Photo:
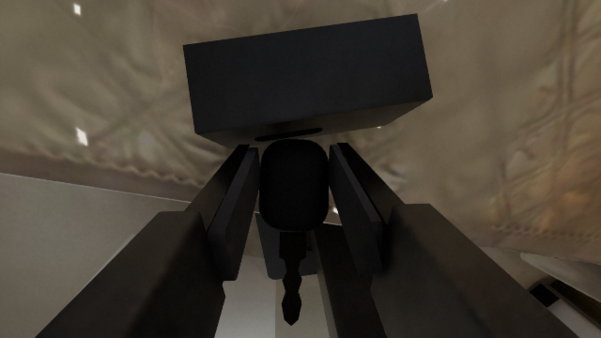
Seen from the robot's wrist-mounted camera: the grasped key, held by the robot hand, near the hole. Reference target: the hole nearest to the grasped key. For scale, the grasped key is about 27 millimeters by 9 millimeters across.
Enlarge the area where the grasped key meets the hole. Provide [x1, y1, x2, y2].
[100, 8, 430, 338]
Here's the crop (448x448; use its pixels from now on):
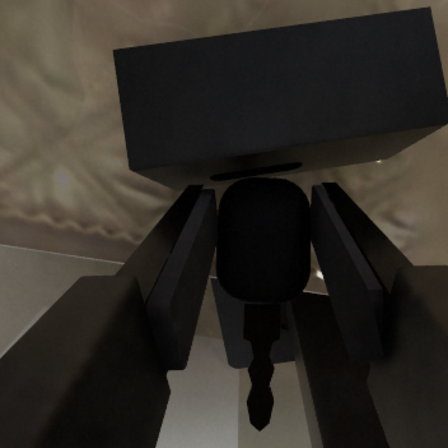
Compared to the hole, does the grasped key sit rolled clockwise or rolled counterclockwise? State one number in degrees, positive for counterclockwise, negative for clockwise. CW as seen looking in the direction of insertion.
0
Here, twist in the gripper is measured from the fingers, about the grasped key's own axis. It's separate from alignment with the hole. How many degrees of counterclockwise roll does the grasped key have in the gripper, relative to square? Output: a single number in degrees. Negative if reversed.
+1
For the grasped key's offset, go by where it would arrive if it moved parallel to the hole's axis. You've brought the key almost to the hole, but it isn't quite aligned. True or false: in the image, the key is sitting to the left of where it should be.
False
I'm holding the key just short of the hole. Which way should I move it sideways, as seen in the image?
Left.
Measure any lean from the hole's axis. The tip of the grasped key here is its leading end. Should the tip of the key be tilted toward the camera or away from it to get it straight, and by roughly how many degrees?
Toward the camera, 6°
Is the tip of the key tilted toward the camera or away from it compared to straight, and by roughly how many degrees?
Away from the camera, 6°
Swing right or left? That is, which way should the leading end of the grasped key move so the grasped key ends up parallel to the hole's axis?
left
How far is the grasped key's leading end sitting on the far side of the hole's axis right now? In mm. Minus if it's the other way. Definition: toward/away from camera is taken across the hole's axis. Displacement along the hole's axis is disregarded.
-0.2
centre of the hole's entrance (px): (256, 172)
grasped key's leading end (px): (265, 178)
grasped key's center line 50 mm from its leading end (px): (260, 356)
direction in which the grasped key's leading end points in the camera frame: [0.02, -0.99, 0.14]
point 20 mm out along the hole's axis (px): (267, 238)
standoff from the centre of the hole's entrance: 2.5 mm
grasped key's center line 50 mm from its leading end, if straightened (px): (292, 347)
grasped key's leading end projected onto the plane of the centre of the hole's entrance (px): (264, 170)
